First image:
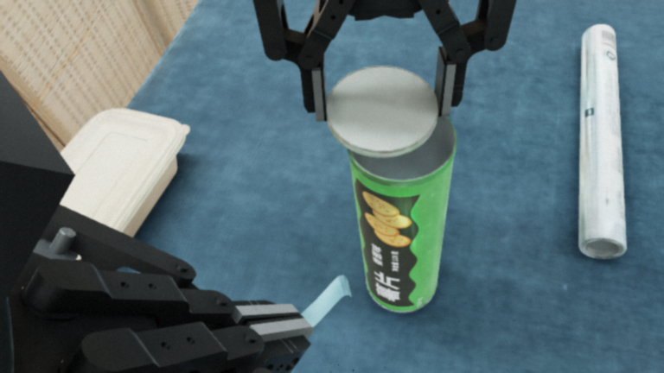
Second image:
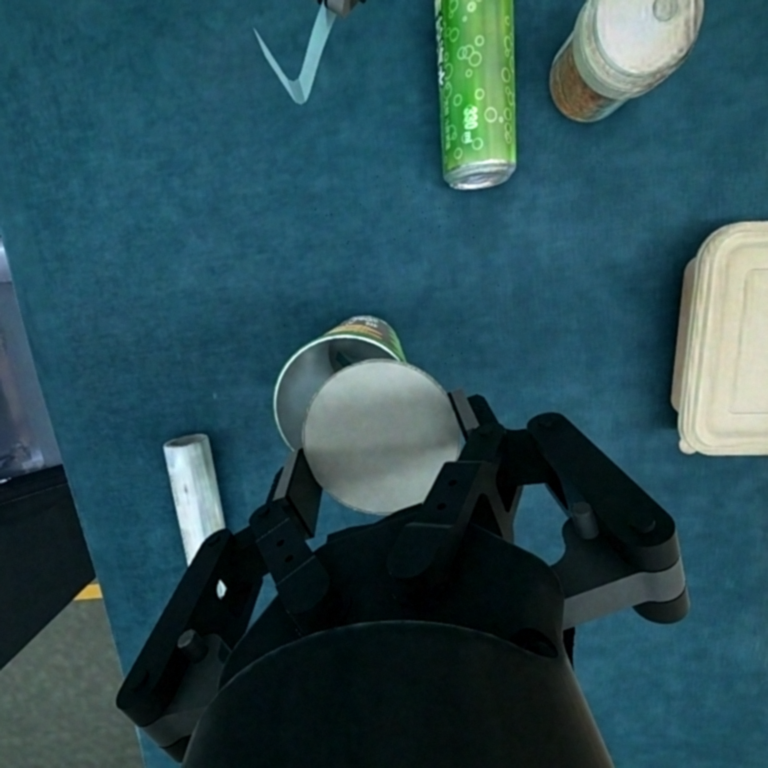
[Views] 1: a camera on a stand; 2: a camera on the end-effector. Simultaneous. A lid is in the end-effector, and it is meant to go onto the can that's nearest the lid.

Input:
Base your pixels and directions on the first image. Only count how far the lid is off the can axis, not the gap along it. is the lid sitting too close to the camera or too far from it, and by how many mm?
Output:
too far from the camera, 16.3 mm

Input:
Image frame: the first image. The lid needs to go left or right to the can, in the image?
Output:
Right

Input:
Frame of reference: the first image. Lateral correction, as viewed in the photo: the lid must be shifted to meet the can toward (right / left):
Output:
Right

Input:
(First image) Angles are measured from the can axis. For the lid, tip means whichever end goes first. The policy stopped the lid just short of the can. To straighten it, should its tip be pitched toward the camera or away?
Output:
Its tip should be pitched toward the camera.

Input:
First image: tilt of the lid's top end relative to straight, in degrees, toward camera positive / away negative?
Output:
+5°

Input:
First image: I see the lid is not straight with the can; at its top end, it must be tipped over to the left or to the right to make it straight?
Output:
It must be tipped to the left.
